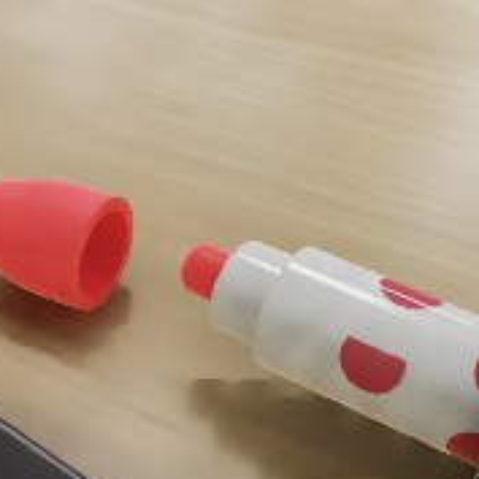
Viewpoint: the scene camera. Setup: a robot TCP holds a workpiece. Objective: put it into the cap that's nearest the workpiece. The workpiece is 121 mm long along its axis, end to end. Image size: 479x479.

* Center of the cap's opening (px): (103, 254)
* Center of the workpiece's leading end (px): (189, 263)
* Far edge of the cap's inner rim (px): (122, 259)
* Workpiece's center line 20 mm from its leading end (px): (318, 320)
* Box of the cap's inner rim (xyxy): [79, 210, 126, 297]
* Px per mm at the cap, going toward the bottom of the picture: 6.9
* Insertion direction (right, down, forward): [-0.93, -0.28, 0.22]
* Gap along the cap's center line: 15.7 mm
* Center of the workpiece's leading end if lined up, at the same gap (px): (200, 285)
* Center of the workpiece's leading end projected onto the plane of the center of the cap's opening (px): (88, 231)

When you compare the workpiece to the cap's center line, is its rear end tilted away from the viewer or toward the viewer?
Toward

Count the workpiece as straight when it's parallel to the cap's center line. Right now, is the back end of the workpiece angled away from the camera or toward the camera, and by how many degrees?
Toward the camera, 5 degrees

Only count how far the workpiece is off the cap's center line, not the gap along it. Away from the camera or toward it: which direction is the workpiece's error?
Toward the camera.

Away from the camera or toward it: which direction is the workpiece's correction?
Away from the camera.
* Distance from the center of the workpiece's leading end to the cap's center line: 7.4 mm
